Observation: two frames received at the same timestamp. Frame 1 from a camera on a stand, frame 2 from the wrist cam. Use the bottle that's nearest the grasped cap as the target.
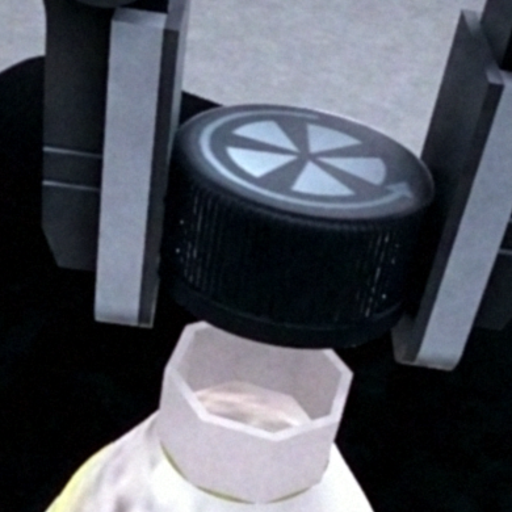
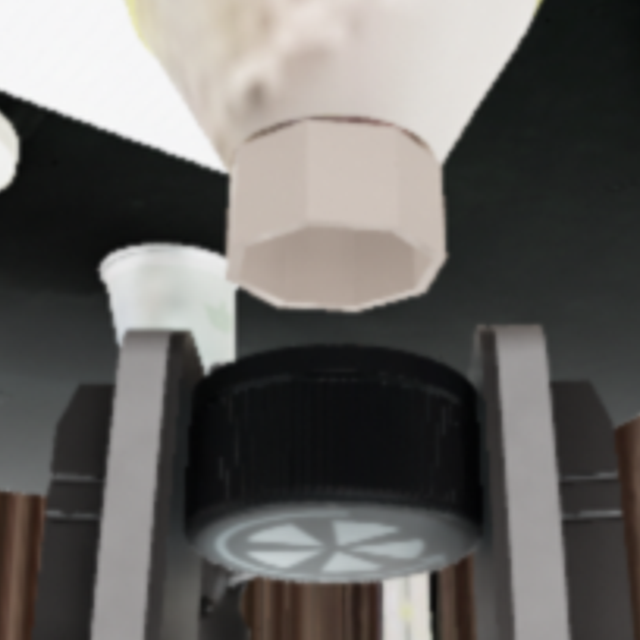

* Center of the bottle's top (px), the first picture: [260, 371]
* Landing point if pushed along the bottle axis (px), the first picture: [260, 372]
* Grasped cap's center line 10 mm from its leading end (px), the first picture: [296, 204]
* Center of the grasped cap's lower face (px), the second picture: [334, 407]
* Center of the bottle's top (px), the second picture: [333, 269]
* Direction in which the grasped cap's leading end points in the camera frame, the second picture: [0.00, -0.83, 0.55]
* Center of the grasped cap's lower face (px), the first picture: [282, 276]
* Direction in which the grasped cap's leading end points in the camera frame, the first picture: [-0.17, 0.77, 0.62]
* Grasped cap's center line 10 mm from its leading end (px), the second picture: [334, 493]
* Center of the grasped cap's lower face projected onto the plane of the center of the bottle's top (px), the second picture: [333, 270]

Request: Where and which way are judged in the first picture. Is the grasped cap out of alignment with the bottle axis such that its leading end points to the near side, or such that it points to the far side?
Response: Near side

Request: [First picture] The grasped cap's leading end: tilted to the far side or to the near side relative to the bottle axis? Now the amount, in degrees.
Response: Near side, 6°
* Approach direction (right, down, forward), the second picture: [-0.01, -0.89, 0.46]
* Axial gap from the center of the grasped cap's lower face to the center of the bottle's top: 16 mm

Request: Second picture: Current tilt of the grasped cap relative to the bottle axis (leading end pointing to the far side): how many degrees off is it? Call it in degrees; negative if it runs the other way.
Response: 6

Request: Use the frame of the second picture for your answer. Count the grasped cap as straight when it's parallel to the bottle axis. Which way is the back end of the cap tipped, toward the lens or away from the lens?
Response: Toward the lens
